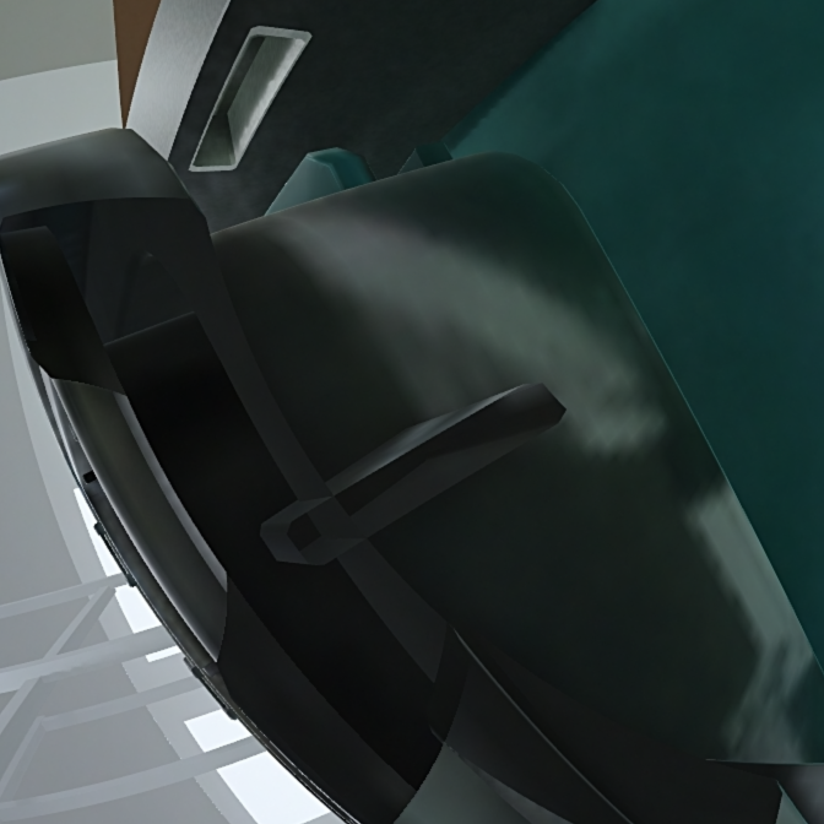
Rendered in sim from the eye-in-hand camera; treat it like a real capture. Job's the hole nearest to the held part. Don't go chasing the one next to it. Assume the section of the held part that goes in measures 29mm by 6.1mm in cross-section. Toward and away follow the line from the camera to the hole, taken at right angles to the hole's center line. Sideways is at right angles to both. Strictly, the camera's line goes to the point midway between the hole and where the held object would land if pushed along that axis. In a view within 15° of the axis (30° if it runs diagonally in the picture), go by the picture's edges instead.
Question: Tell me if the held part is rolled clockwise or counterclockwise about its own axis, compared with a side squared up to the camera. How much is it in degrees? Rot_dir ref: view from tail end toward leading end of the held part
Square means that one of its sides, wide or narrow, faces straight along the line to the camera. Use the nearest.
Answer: clockwise, 33 degrees

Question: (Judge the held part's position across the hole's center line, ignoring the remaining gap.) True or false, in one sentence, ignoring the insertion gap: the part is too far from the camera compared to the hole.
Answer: True, it is too far from the camera.

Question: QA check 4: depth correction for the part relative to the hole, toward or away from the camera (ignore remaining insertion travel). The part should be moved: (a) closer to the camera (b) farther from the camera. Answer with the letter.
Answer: a

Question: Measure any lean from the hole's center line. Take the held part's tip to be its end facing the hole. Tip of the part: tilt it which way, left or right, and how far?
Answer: 10° to the right

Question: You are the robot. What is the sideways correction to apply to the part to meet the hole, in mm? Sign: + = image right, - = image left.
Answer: -5 mm

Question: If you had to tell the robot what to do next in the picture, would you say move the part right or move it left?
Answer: I'd say move it left.

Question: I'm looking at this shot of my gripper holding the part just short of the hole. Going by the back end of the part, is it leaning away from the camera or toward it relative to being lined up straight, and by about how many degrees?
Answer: Away from the camera, 6°

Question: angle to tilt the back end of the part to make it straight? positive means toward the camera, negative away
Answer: +6°
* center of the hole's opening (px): (240, 109)
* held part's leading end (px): (293, 189)
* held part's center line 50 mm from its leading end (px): (462, 496)
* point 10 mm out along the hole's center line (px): (252, 167)
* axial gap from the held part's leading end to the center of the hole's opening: 13 mm
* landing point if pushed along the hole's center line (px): (276, 118)
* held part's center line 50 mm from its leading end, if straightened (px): (410, 531)
